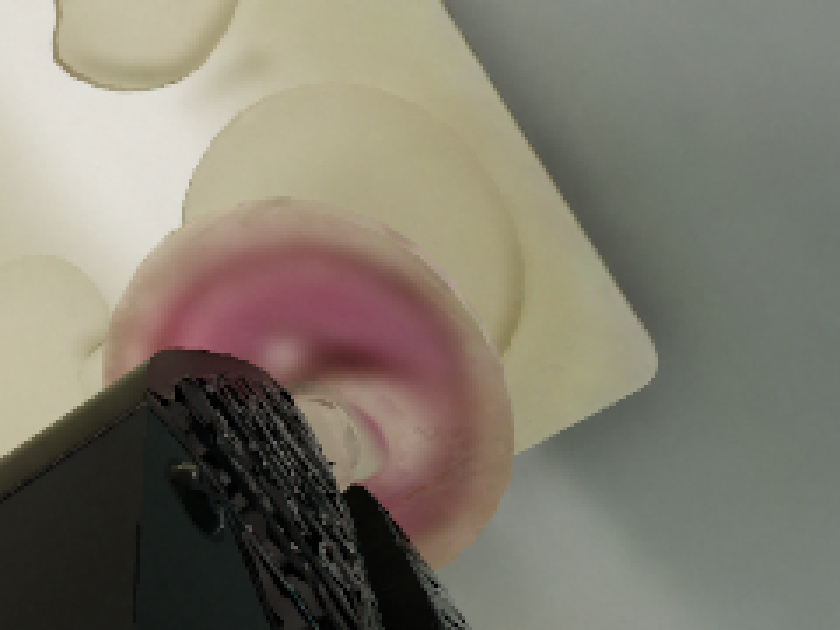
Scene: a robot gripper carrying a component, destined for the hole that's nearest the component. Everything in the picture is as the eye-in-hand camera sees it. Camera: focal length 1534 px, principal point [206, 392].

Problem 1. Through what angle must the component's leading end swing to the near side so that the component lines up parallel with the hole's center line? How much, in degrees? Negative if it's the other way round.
-4.1

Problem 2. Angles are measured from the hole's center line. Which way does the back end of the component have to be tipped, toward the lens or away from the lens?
Toward the lens

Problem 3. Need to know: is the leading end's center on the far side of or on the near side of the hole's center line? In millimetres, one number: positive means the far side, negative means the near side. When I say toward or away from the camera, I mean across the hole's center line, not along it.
3.7

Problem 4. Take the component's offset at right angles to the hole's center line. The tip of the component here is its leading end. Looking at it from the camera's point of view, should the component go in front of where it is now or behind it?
front
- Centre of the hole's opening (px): [351, 264]
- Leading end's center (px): [313, 396]
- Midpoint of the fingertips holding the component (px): [280, 461]
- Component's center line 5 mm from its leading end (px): [309, 418]
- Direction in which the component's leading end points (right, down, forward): [0.15, -0.44, 0.89]
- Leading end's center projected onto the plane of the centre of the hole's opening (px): [342, 291]
